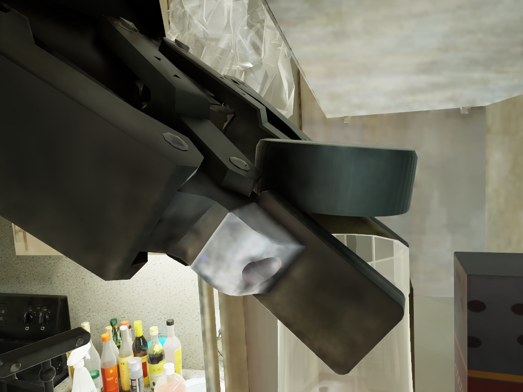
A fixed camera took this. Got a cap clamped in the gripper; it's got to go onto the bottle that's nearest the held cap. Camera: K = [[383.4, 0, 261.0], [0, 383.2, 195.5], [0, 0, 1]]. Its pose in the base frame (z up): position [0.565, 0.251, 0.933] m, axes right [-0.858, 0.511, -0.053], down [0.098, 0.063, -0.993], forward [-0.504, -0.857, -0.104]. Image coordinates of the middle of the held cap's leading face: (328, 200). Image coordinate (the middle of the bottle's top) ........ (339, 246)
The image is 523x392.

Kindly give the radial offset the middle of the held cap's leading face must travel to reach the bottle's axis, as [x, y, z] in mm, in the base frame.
[-2.1, 1.3, 0.0]
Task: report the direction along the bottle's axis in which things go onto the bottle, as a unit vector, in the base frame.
[0.00, 0.00, -1.00]
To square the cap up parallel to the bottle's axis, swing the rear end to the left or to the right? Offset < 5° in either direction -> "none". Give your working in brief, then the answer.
Leading end at (328, 200)
10 mm back along its center line: (332, 163)
If it were straight, that would be at (327, 163)
The difference has a component of 5.0 px to the right
At about 3.81 px/mm, that's 5.0 / 3.81 = 1.3 mm
Its rear end leans asin(1.3 / 10) = 7° that way, so its leading end points to the left
Answer: Left
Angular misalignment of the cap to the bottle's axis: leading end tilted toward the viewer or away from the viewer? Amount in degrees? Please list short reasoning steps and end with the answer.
If it were straight, the cap would be seen about 83° from end-on
It's seen about 81° from end-on
Its rear end leans 83 - 81 = 2° toward the viewer, so its leading end points away from the viewer
Answer: Away, 2°
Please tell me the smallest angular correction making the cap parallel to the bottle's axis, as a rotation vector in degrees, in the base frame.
[7, 4, 0]
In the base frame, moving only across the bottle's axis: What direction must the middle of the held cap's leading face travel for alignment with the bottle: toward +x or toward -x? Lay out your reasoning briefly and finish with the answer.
Move to the right ≈ 2.4 mm, along [-0.75, 0.66, 0.00]
Move away from the viewer ≈ 0.4 mm, along [-0.66, -0.75, 0.00]
x: 2.4 × -0.75 + 0.4 × -0.66 = -2.1 mm
Answer: -x
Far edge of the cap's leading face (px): (329, 190)
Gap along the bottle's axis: 12.9 mm
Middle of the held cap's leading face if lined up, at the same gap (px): (337, 200)
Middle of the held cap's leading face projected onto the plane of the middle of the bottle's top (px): (330, 247)
